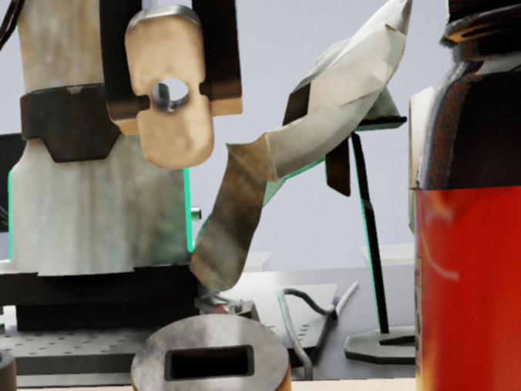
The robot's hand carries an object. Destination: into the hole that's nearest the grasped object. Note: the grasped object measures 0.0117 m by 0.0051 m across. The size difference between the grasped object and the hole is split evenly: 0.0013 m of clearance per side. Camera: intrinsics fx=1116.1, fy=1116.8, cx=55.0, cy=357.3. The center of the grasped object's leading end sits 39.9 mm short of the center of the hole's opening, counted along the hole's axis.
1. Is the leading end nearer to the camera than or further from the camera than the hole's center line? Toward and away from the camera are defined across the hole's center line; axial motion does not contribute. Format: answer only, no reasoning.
further
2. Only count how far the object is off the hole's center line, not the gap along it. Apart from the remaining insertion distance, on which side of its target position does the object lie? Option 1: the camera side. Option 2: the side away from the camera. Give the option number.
2
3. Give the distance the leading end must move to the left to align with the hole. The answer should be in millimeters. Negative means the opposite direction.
-1
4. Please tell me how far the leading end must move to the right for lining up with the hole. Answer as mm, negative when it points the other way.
+1
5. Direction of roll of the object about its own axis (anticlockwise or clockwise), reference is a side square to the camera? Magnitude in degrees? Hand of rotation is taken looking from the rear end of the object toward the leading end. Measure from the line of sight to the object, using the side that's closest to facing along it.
6 degrees clockwise
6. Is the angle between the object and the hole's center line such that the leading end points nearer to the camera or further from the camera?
nearer
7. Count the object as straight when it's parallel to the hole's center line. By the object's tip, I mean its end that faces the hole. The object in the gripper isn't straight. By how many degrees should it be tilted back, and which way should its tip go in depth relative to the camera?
6°, tip away from the camera
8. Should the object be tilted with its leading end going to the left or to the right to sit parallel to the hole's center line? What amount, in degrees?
1 degree left
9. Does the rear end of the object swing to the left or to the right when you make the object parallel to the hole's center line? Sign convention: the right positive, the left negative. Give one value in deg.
+1
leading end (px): (181, 163)
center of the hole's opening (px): (208, 362)
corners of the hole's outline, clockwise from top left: (170, 352), (247, 346), (248, 374), (169, 379)
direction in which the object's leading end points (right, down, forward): [0.19, 0.82, 0.54]
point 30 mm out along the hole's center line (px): (192, 227)
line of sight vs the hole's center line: 49 degrees
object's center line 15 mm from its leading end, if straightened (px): (171, 79)
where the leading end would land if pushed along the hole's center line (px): (204, 347)
